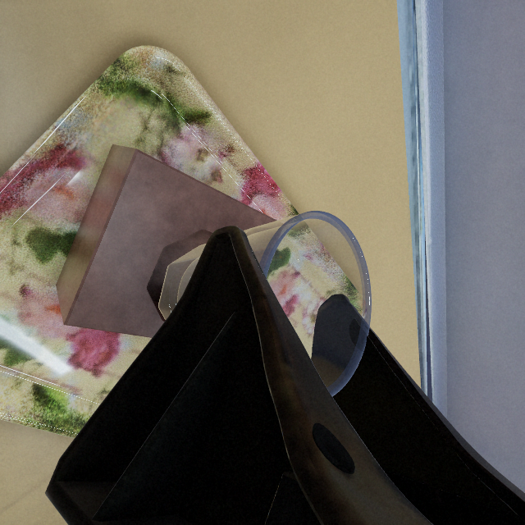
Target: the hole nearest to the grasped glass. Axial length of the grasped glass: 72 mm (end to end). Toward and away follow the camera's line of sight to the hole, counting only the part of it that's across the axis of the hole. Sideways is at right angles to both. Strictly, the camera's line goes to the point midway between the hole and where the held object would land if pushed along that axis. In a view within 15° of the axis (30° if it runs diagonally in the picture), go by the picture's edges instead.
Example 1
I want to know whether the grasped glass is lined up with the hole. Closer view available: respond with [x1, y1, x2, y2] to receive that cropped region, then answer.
[90, 180, 390, 480]
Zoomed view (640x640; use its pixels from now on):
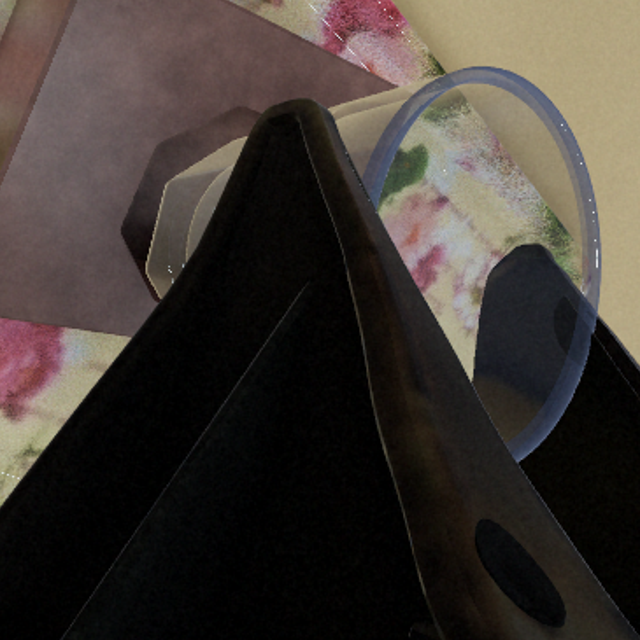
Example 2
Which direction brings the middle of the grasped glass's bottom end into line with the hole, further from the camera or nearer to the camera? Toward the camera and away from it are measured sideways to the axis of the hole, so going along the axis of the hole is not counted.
Further
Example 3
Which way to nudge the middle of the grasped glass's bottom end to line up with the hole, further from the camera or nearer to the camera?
Further
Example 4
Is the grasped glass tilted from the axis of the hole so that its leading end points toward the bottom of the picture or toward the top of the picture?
Down
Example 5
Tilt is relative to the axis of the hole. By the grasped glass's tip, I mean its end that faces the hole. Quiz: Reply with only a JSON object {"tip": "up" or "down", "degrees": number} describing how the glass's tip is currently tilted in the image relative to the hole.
{"tip": "down", "degrees": 21}
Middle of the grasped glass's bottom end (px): [240, 248]
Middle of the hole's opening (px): [235, 215]
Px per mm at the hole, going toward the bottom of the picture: 4.1
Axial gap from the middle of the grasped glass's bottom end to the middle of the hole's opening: 15 mm
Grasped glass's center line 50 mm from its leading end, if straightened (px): [358, 359]
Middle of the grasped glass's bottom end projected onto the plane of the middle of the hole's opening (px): [215, 224]
